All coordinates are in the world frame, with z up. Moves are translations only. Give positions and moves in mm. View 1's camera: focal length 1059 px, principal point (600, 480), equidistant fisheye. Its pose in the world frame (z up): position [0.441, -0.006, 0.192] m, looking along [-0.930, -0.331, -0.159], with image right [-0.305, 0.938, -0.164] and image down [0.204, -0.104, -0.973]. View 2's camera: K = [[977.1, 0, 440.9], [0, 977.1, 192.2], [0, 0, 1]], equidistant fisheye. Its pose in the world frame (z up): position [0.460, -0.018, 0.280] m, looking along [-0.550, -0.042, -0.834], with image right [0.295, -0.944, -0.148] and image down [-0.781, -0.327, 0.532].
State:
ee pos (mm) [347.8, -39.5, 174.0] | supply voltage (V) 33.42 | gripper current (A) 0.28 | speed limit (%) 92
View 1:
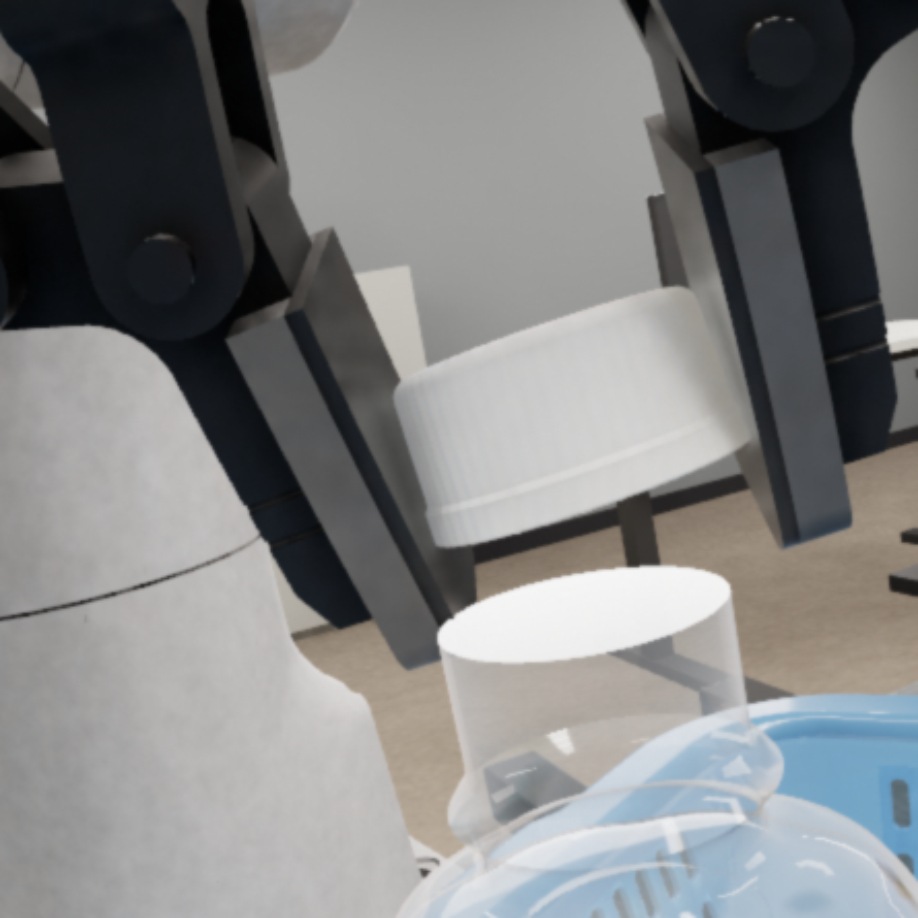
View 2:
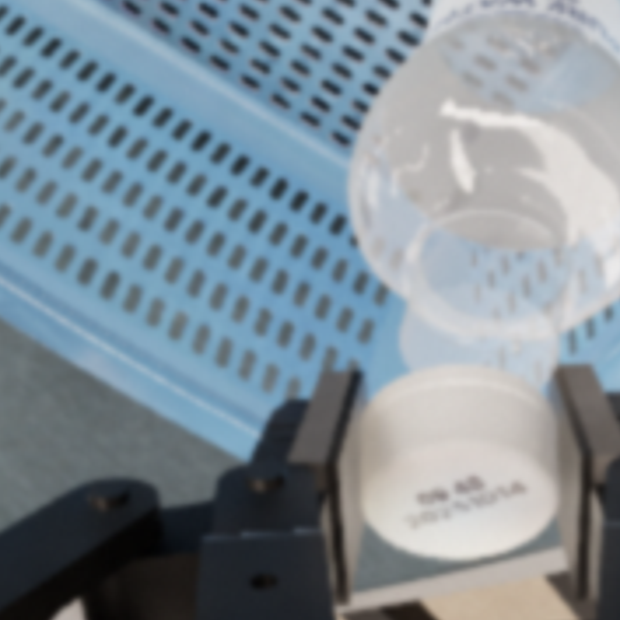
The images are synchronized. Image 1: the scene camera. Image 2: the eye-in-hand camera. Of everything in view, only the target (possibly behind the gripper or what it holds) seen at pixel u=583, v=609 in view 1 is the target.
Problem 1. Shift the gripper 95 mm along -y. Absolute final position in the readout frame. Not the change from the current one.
[347.8, -134.5, 174.0]
